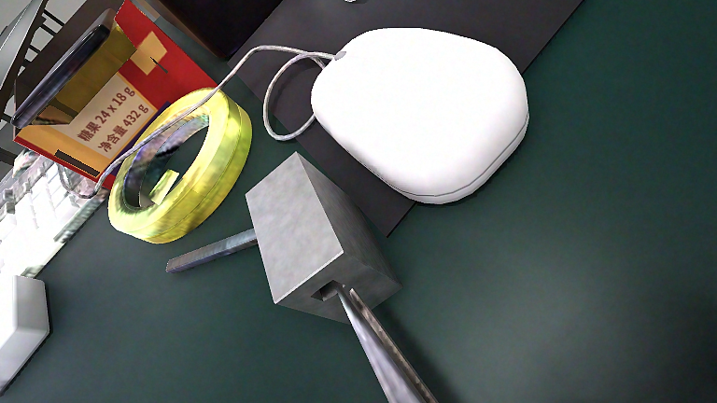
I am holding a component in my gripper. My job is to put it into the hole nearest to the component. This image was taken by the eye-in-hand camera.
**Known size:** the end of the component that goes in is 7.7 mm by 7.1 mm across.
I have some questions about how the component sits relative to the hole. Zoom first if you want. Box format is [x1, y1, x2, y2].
[270, 240, 430, 400]
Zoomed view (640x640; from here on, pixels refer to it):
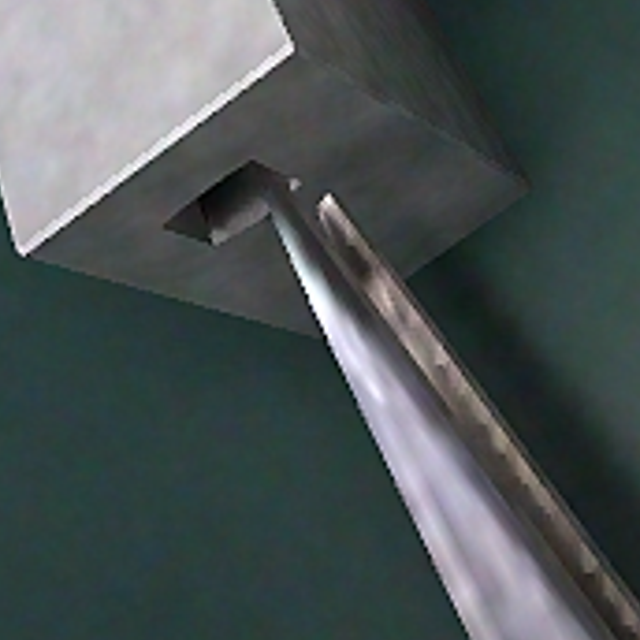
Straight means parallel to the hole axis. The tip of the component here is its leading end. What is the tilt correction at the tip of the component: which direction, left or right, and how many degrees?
Right, 6°
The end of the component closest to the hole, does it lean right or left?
It leans left.
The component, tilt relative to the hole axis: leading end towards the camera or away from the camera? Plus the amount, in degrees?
Away, 5 degrees
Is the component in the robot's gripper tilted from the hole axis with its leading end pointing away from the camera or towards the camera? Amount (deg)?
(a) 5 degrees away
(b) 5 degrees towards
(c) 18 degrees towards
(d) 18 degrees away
a
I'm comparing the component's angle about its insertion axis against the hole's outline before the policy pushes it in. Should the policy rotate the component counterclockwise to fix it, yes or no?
No.
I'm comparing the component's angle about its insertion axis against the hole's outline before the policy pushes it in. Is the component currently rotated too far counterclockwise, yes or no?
Yes.
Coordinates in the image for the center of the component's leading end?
[301, 195]
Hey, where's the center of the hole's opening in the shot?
[234, 205]
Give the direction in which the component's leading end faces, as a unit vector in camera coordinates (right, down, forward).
[-0.47, -0.56, 0.68]
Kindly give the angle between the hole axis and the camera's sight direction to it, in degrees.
62 degrees
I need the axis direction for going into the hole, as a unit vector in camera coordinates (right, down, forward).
[-0.39, -0.67, 0.63]
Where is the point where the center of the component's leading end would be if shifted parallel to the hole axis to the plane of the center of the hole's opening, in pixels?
[292, 174]
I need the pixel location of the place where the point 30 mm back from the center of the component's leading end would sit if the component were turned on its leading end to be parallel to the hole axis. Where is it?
[489, 625]
